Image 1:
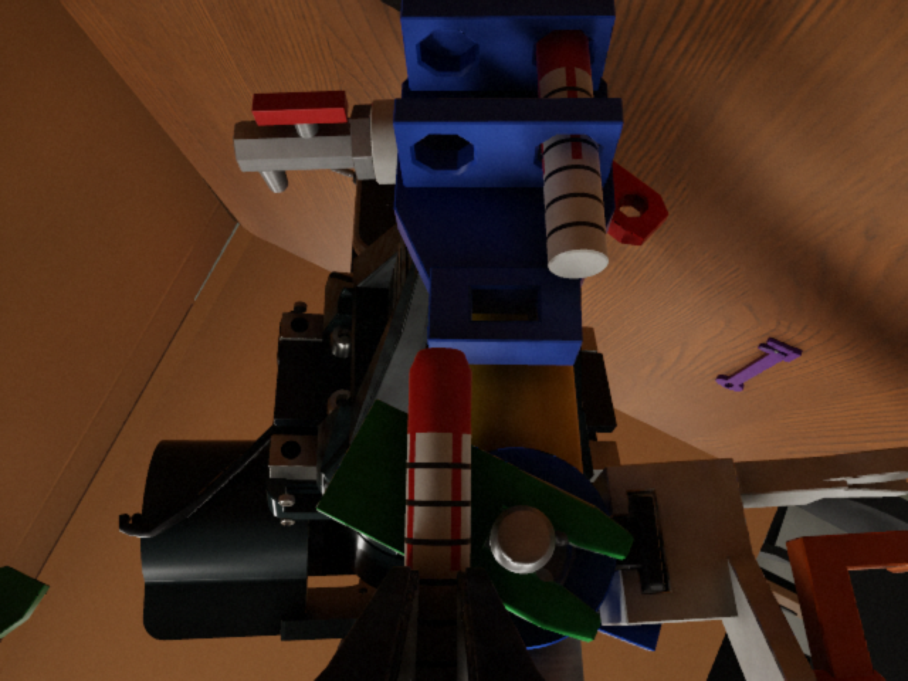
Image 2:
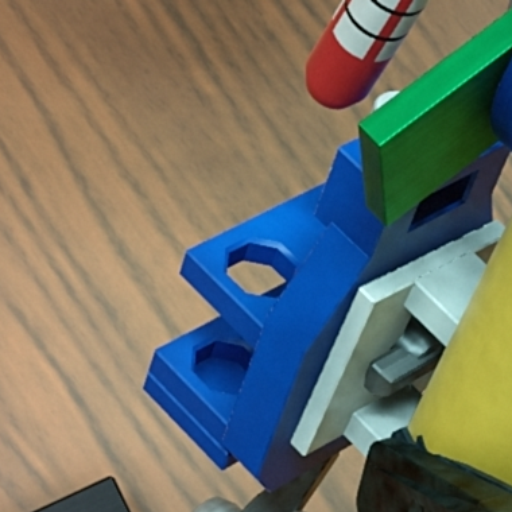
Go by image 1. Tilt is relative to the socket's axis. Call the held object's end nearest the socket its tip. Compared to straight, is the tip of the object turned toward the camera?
Yes

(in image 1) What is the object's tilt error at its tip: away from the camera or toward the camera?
The tip is off by 10° toward the camera.

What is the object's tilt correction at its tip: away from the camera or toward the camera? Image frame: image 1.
The tip needs 10° away from the camera.
